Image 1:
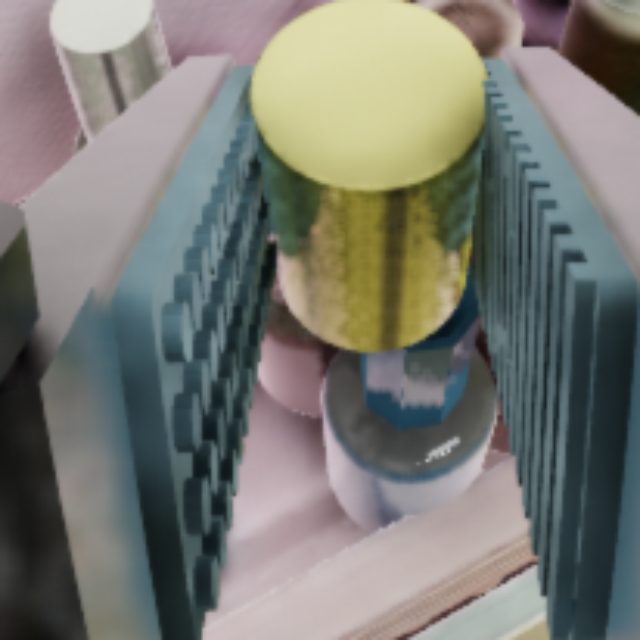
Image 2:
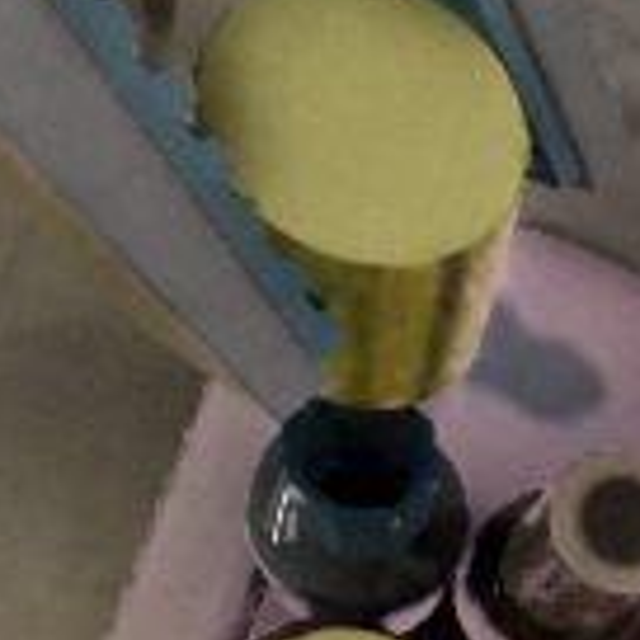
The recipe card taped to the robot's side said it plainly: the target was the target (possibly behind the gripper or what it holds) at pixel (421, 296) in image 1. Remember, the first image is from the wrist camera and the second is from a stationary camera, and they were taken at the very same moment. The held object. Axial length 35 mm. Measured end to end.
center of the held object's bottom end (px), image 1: (372, 266)
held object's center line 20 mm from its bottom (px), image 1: (371, 175)
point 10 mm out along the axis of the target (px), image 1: (425, 262)
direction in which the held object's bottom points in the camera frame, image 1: [0.03, 0.25, 0.97]
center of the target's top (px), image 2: (361, 450)
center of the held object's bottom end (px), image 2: (366, 298)
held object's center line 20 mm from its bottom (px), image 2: (368, 209)
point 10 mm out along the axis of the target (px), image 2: (361, 429)
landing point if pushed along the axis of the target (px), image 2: (365, 366)
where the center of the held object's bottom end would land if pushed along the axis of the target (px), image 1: (371, 343)
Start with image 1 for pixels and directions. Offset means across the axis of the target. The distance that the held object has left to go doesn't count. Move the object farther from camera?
Yes
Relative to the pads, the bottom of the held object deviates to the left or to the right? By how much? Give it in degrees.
left, 0.6 degrees
